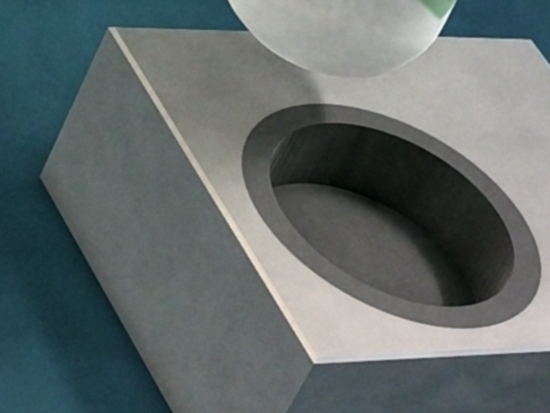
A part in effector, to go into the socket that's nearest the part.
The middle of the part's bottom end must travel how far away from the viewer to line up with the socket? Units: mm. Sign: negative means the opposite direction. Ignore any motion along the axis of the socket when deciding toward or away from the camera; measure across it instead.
-12.6
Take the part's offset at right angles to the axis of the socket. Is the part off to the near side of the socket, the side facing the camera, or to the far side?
far
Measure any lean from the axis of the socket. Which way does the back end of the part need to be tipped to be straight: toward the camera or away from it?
The back end needs to be tipped toward the camera.
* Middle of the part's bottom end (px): [298, 44]
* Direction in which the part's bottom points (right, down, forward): [-0.41, 0.79, 0.46]
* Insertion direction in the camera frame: [-0.37, 0.69, 0.62]
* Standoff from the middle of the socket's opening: 10.4 mm
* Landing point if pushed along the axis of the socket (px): [272, 96]
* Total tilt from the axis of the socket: 11 degrees
